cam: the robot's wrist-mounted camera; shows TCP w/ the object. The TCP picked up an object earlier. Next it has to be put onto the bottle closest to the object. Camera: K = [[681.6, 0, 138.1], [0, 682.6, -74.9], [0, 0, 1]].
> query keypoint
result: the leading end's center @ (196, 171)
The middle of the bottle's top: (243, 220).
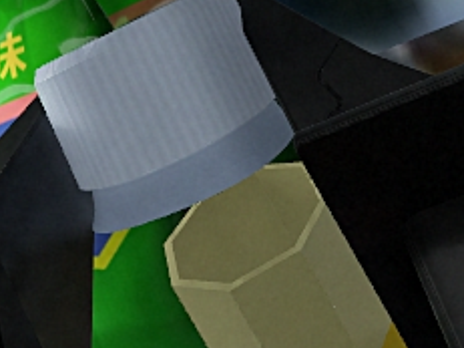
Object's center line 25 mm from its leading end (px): (132, 33)
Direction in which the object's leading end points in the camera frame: [0.43, 0.89, -0.14]
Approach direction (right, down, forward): [0.49, 0.87, 0.10]
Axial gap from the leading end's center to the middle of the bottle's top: 11.2 mm
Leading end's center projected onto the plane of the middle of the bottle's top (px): (228, 227)

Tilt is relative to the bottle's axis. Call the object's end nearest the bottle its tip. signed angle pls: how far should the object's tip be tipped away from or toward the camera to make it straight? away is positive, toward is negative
+13°

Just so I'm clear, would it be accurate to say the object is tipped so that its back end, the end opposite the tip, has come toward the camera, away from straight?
No
